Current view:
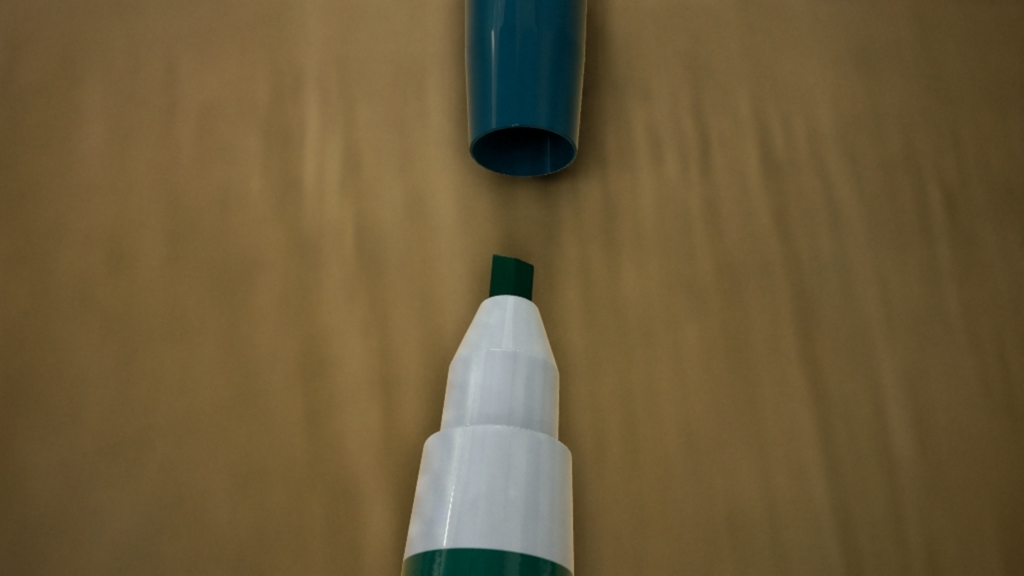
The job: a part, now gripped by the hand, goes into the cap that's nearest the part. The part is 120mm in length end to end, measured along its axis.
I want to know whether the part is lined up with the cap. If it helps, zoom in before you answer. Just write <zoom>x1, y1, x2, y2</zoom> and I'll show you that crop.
<zoom>220, 0, 790, 570</zoom>
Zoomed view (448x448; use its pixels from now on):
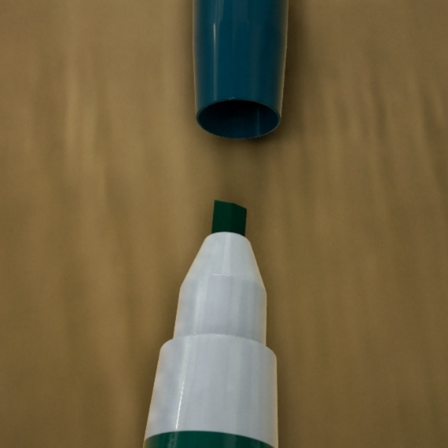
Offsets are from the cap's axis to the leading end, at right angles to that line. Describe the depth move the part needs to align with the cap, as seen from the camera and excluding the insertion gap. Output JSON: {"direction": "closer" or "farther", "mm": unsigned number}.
{"direction": "farther", "mm": 9}
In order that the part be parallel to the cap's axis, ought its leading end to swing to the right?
No
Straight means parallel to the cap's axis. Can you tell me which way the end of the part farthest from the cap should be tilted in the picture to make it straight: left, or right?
Right
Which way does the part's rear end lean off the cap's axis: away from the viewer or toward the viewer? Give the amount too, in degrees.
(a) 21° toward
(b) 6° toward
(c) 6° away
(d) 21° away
b
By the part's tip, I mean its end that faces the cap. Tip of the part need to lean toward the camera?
Yes
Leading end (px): [227, 198]
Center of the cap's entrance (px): [238, 119]
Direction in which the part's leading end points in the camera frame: [0.07, -0.88, 0.47]
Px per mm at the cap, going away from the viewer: 2.9
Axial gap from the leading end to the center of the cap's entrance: 18 mm
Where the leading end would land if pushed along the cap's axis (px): [229, 91]
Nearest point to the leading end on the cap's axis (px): [236, 222]
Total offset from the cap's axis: 9 mm
